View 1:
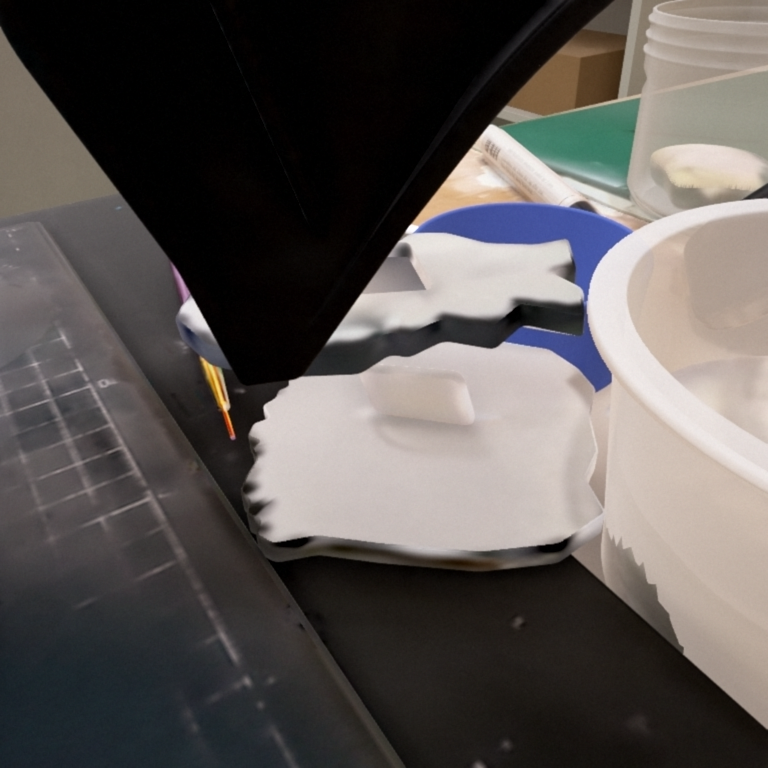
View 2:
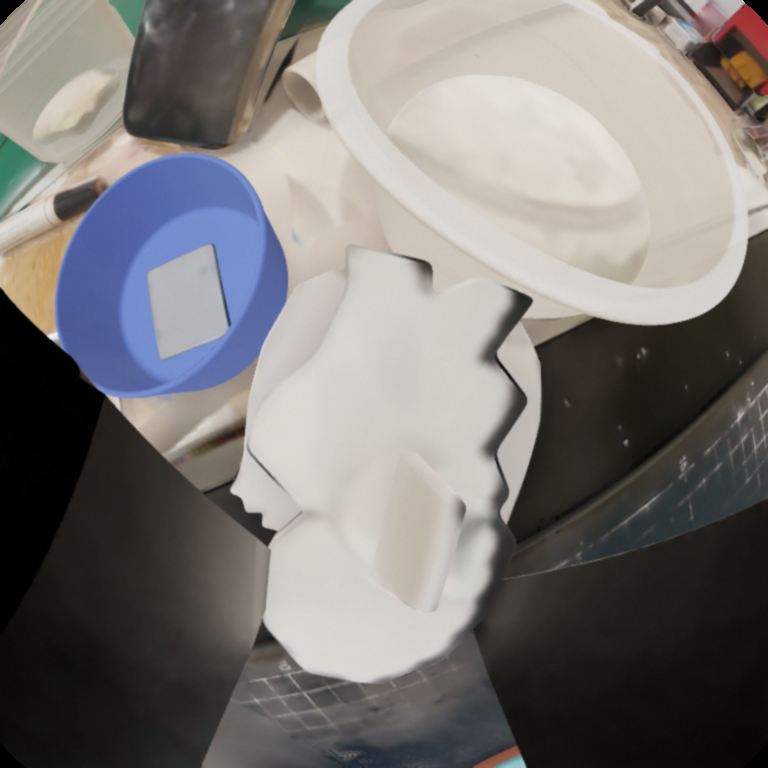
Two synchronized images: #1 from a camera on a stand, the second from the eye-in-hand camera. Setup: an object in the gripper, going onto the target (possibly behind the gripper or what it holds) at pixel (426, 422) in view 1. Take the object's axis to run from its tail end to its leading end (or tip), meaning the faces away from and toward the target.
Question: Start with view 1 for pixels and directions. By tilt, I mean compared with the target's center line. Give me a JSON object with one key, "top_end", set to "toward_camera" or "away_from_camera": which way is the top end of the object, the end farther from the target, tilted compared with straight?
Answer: {"top_end": "toward_camera"}
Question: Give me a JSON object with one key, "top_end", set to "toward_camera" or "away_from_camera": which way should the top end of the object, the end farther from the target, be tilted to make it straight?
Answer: {"top_end": "away_from_camera"}
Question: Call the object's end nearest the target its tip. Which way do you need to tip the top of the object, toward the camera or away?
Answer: away
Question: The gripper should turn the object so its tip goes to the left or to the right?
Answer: So the tip goes to the left.
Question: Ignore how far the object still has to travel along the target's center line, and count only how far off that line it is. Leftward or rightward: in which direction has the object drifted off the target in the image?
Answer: Leftward
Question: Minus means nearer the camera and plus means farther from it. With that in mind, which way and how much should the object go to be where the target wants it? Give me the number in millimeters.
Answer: -1.0 mm
